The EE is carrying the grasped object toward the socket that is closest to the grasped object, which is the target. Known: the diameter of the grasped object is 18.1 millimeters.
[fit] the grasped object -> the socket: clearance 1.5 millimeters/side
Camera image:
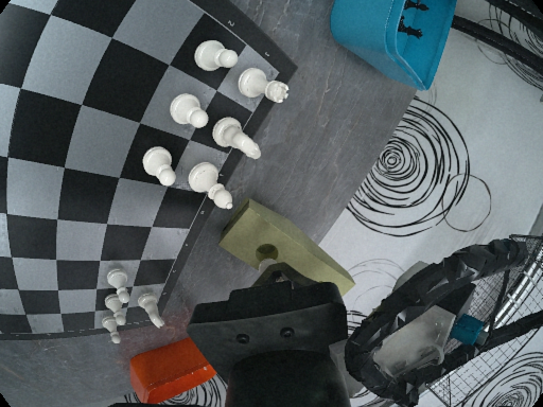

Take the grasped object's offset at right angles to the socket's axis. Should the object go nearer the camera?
Yes
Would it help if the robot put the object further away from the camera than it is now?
No
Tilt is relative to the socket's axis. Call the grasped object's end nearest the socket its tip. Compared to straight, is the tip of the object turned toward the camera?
No
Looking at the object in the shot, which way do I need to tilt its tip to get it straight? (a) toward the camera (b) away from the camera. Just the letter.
a
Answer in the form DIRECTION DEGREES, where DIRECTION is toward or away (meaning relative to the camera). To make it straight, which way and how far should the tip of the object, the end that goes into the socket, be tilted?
toward 8
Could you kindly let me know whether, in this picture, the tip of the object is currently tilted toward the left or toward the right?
The tip is tilted toward the left.
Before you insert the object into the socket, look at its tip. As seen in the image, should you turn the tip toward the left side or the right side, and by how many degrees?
The right side, 26 degrees
